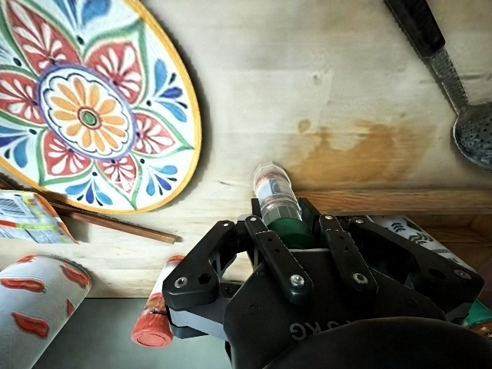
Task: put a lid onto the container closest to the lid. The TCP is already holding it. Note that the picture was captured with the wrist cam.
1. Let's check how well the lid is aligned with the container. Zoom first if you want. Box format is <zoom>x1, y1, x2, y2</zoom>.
<zoom>230, 190, 330, 290</zoom>
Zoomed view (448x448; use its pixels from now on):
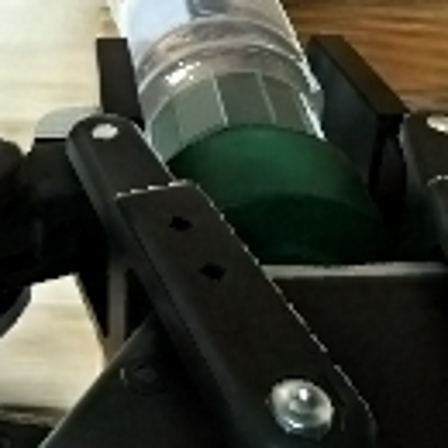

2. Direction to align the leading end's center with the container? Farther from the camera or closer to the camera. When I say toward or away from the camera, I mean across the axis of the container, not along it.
farther
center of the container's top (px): (245, 189)
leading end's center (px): (250, 210)
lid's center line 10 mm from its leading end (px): (262, 256)
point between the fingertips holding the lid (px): (213, 74)
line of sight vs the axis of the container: 45.9°
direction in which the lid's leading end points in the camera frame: [0.00, -0.50, 0.87]

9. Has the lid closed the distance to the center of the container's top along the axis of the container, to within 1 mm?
no
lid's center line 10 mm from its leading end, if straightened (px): (263, 255)
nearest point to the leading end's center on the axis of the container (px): (253, 219)
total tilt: 0.9°
